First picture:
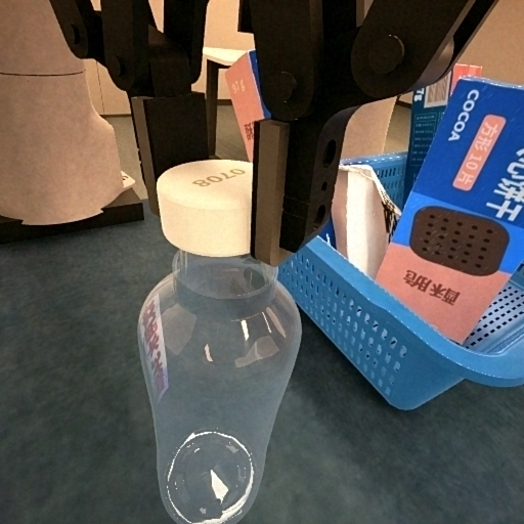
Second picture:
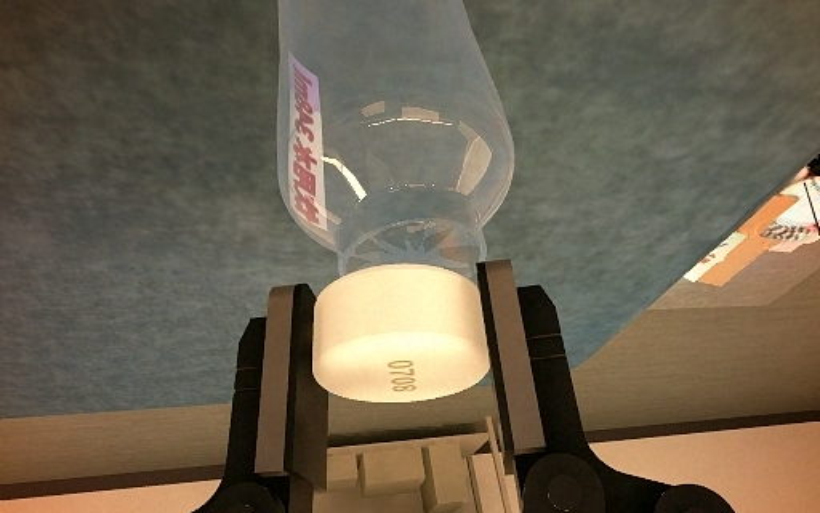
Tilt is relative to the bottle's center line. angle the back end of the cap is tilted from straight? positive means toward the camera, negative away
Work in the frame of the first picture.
-2°

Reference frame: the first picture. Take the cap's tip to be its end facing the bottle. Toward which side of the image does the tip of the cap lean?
Right

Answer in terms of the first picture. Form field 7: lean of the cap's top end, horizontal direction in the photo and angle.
Left, 5°

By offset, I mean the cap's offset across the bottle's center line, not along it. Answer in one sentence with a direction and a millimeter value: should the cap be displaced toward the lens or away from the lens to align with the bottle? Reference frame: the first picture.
It should be displaced 4.5 mm toward the lens.

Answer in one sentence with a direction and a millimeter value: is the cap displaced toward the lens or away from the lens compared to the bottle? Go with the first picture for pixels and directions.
It is displaced 4.5 mm away from the lens.

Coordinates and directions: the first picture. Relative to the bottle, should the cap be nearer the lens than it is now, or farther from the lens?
Nearer

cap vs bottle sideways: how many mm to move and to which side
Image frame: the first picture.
2.2 mm, right

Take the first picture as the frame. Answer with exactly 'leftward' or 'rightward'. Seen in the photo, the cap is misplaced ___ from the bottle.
leftward

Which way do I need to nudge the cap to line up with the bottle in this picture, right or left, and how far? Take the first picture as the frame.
Right, 2.2 mm
